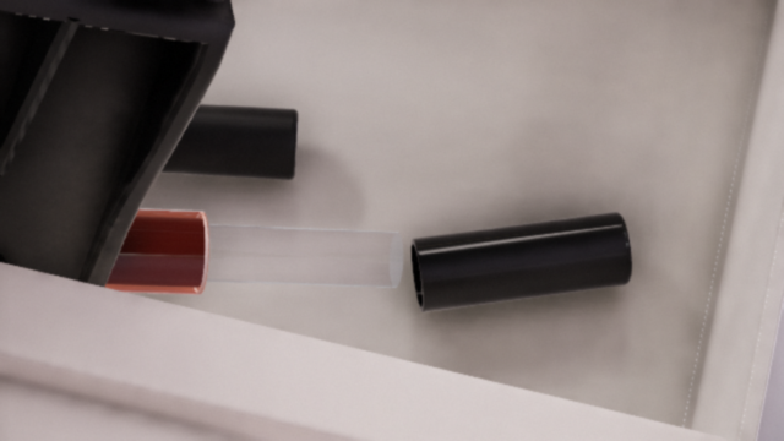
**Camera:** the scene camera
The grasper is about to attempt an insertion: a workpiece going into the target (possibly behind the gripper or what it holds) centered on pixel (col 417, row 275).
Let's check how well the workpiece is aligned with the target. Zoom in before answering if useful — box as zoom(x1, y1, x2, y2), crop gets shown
zoom(200, 80, 500, 380)
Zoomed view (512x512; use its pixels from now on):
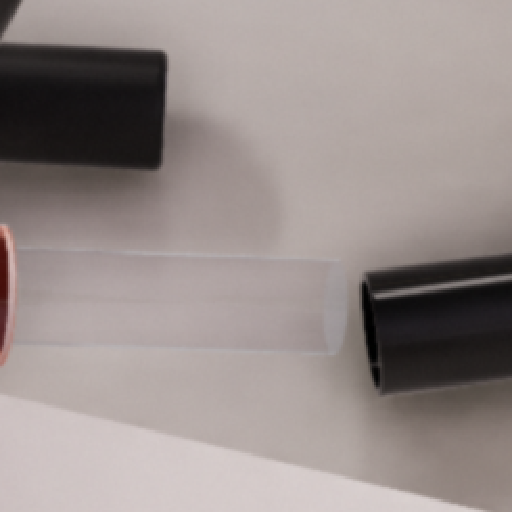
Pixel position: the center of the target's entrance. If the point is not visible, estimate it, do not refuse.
(370,334)
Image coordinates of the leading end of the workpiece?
(335,307)
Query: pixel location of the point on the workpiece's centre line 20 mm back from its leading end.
(152,300)
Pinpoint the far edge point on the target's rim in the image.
(365,334)
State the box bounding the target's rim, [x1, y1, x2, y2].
[361, 280, 380, 388]
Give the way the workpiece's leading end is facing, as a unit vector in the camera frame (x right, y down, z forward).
[0.97, 0.04, 0.25]
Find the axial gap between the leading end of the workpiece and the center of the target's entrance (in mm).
3.6
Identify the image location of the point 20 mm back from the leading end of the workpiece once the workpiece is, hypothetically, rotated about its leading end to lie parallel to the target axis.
(149,331)
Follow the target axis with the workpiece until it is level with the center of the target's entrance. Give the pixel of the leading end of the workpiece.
(368,302)
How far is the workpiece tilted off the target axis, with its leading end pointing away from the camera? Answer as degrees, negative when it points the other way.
9
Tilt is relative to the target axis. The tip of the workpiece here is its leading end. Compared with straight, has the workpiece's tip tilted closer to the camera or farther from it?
Farther from the camera.
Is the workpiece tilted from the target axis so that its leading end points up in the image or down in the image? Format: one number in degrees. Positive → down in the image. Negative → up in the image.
9
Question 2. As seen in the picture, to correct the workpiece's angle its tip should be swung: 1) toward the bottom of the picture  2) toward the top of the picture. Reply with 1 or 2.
2
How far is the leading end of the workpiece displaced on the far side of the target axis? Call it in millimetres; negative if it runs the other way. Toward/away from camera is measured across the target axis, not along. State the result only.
-1.8
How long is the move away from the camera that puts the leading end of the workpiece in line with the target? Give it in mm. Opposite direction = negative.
1.8
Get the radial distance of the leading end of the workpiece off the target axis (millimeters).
3.8
